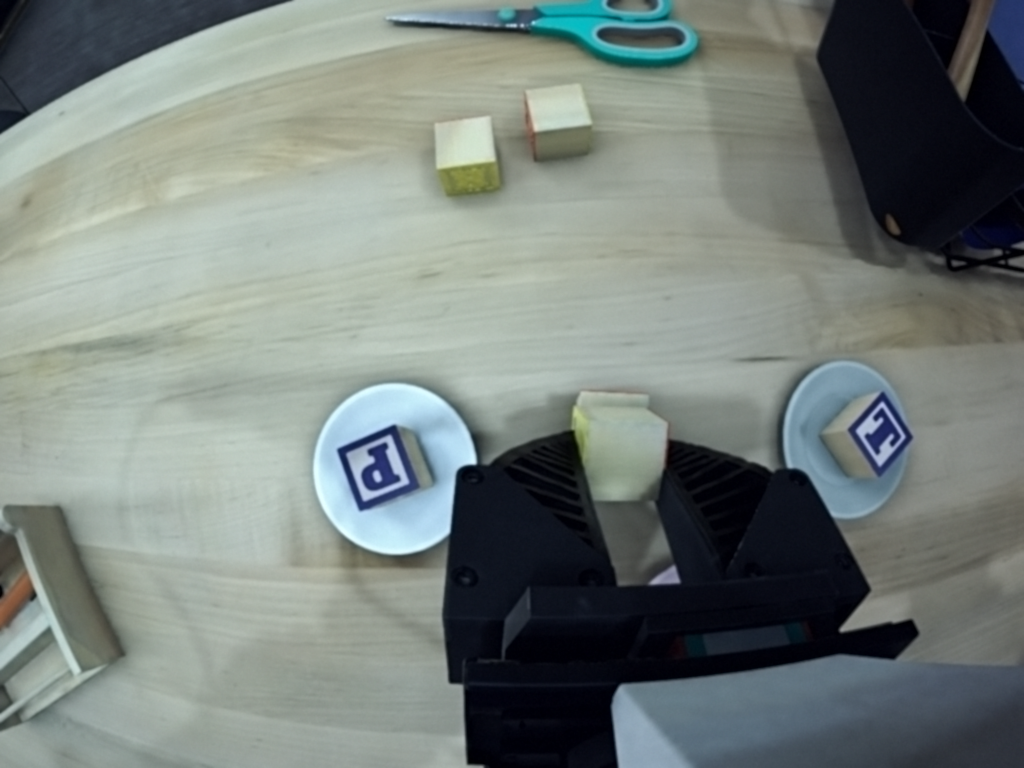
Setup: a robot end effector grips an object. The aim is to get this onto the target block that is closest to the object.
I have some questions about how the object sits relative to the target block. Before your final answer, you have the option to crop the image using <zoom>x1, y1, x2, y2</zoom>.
<zoom>480, 350, 670, 540</zoom>
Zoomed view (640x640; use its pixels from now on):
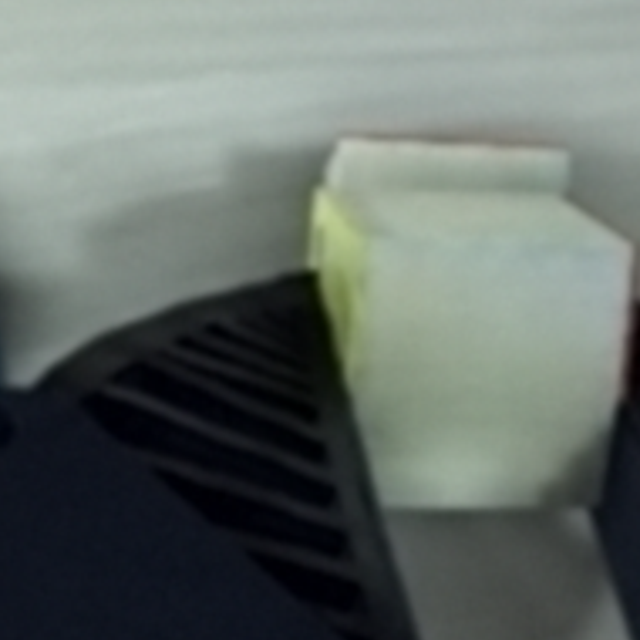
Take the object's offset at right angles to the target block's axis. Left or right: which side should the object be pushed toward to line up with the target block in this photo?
right
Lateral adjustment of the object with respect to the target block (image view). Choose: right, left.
Right
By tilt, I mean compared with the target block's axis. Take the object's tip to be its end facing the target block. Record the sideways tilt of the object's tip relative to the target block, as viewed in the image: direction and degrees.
Left, 5.4°
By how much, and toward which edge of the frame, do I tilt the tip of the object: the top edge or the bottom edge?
17.3° toward the bottom edge
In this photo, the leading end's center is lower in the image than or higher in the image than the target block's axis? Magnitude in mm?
Lower, 7 mm
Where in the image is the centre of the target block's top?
(451, 258)
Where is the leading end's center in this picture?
(432, 310)
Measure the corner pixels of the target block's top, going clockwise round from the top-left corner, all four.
(338, 130), (570, 142), (562, 387), (326, 376)
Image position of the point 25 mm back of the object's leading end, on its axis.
(481, 367)
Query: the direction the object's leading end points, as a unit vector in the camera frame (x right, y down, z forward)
[-0.03, -0.14, 0.99]
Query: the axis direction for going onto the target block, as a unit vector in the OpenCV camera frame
[0.06, 0.16, 0.98]
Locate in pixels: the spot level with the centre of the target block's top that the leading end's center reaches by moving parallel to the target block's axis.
(426, 313)
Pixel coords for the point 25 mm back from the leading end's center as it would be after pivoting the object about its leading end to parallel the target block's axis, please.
(460, 297)
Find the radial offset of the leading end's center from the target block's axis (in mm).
7 mm
